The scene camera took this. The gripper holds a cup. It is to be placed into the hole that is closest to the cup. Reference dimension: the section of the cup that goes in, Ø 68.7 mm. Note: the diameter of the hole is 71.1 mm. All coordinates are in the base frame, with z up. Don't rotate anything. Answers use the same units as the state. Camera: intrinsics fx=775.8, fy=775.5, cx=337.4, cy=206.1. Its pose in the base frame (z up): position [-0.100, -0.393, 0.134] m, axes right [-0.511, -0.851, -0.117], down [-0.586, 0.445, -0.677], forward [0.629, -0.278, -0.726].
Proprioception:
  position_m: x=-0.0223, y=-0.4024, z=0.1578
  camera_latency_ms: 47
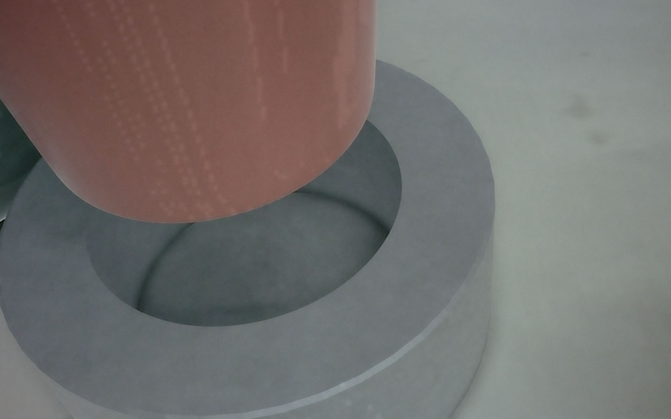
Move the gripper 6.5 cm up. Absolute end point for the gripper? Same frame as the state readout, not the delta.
x=-0.0223, y=-0.4024, z=0.2228

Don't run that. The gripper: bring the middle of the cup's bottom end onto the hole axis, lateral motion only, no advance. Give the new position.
x=-0.0153, y=-0.4049, z=0.1578
